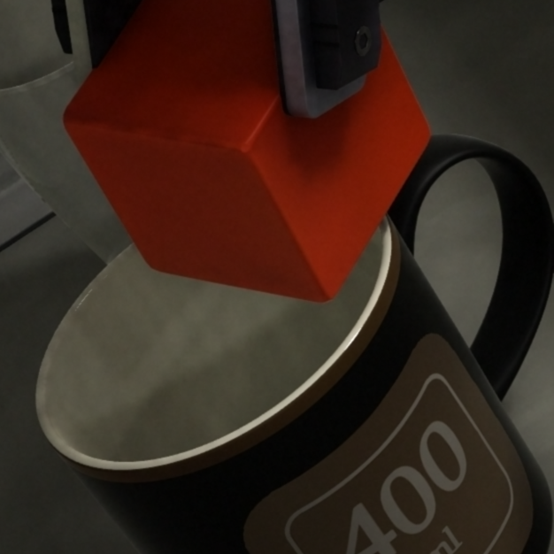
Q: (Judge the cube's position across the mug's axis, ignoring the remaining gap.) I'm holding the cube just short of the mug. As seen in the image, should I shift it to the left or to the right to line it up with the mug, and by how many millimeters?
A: To the left, 28.8 mm
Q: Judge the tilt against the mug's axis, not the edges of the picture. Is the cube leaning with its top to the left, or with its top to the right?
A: Top to the right
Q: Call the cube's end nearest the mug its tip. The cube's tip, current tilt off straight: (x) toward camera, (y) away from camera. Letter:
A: y
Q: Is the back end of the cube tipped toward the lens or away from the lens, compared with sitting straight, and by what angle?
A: Toward the lens, 11°
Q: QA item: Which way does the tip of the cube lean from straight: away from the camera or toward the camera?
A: The tip leans 11° away from the camera.
